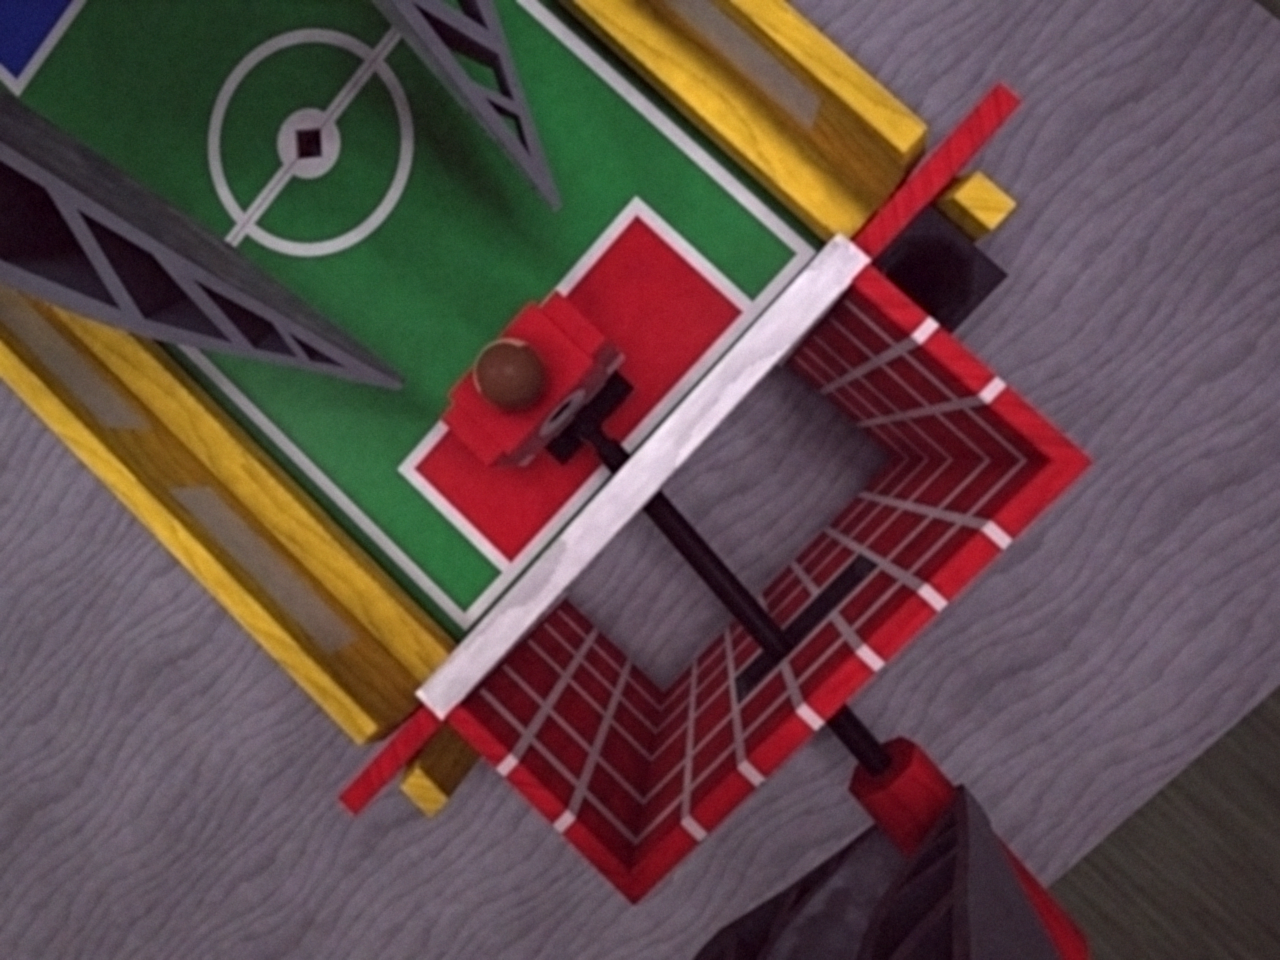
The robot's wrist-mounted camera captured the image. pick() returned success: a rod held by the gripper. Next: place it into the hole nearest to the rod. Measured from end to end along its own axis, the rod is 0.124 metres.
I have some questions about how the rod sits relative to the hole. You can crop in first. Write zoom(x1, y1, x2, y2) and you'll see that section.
zoom(540, 370, 640, 470)
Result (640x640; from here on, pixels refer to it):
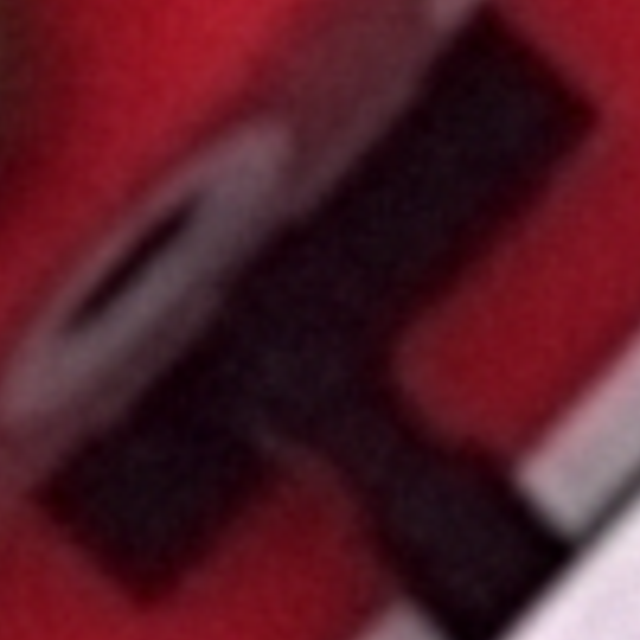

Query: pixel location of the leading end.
(247, 293)

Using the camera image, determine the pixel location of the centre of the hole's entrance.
(142, 273)

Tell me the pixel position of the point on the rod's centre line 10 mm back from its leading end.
(458, 537)

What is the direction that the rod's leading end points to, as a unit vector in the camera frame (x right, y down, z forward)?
[-0.65, -0.75, 0.13]

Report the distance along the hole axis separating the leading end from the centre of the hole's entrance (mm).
2.2 mm

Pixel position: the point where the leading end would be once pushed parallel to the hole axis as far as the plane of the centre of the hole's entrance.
(194, 243)

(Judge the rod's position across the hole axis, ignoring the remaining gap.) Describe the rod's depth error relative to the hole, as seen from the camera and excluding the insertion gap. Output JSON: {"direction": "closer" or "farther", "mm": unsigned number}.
{"direction": "farther", "mm": 2.3}

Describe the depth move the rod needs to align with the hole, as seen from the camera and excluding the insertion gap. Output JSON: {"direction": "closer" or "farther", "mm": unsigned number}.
{"direction": "closer", "mm": 2.3}

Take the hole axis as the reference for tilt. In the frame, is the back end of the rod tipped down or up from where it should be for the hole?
down
